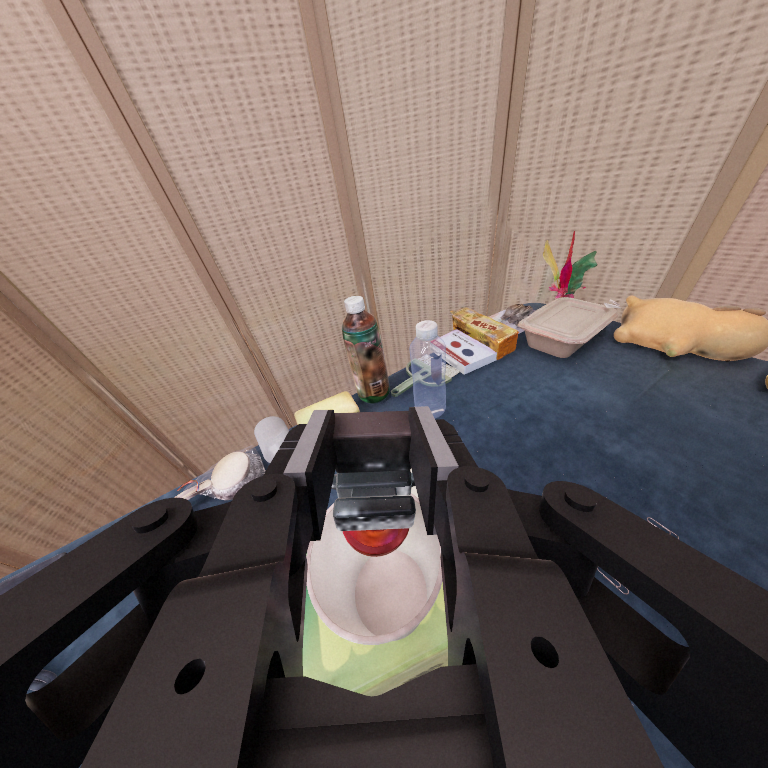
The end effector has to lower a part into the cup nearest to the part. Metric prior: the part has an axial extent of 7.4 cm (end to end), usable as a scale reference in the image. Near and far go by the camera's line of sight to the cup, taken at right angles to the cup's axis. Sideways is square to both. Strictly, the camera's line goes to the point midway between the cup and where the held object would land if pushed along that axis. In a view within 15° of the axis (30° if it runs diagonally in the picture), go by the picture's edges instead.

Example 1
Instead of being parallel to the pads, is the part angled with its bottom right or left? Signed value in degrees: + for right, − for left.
0

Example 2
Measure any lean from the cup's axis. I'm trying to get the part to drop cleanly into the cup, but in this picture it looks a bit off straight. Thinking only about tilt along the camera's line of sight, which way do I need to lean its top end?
Away from the camera

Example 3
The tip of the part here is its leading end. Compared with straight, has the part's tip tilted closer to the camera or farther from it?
Farther from the camera.

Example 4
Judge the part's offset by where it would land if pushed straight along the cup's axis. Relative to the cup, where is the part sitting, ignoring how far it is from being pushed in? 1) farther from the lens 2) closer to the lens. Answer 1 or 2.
1

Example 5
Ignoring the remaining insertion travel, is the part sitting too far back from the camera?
Yes.

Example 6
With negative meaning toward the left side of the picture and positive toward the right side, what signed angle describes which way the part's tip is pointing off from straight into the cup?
-7°

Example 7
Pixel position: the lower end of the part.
[375, 519]

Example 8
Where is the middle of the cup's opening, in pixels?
[374, 548]

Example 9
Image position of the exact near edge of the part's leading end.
[390, 554]

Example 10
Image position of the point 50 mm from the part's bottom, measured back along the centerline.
[373, 467]

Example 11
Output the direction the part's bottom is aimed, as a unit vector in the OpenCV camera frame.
[0.00, 0.76, 0.64]

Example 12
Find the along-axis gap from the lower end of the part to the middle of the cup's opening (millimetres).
9.4 mm

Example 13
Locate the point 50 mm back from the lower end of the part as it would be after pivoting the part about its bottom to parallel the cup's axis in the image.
[356, 466]

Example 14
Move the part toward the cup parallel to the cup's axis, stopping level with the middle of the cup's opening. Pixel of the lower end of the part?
[378, 526]

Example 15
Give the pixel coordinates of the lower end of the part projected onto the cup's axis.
[371, 541]
